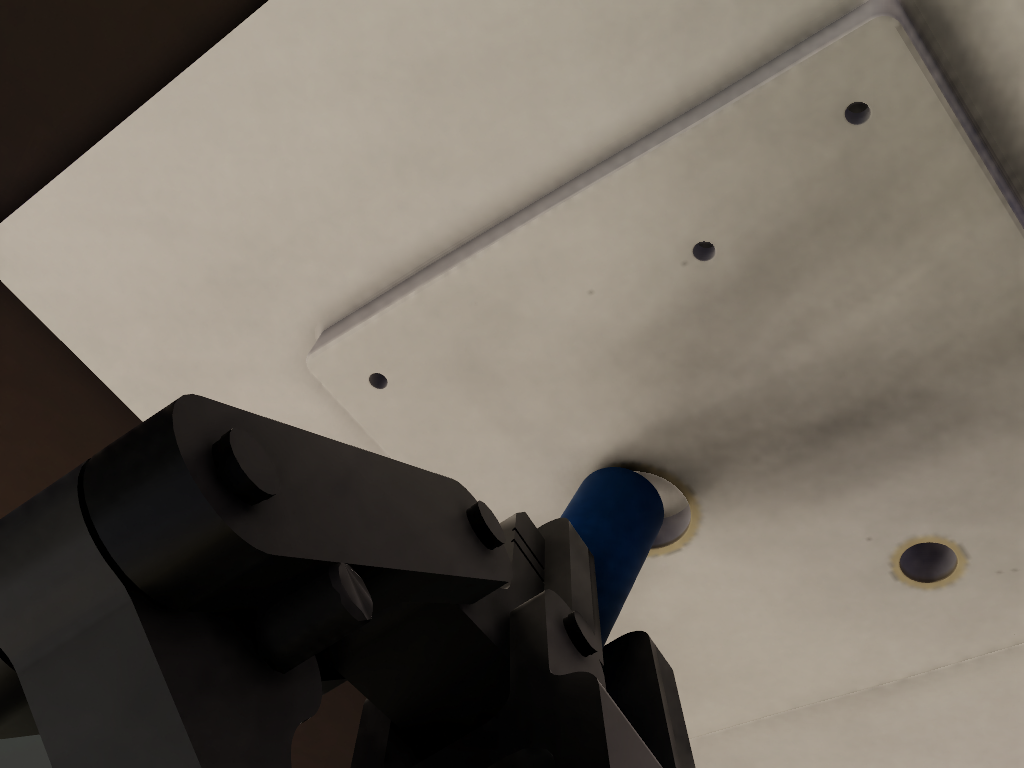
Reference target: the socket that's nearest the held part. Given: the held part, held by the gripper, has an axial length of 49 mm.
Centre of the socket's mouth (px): (639, 511)
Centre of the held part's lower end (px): (620, 505)
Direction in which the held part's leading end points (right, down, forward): [0.35, -0.42, 0.84]
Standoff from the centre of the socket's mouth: 2.8 mm
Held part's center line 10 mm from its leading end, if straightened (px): (611, 545)
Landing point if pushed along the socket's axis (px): (623, 495)

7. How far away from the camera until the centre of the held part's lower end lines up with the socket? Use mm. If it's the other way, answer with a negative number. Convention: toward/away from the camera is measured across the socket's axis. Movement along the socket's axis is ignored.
2.9

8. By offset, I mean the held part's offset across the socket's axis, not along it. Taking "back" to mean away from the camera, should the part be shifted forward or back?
back

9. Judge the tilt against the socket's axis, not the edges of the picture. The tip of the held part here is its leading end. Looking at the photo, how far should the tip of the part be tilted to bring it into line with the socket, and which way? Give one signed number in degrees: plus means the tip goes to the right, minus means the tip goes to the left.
-8.8°

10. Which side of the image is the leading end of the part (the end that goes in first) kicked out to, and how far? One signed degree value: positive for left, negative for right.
-8.8°

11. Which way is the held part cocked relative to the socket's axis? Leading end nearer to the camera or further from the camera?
Further

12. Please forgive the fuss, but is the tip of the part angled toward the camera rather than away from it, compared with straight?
No
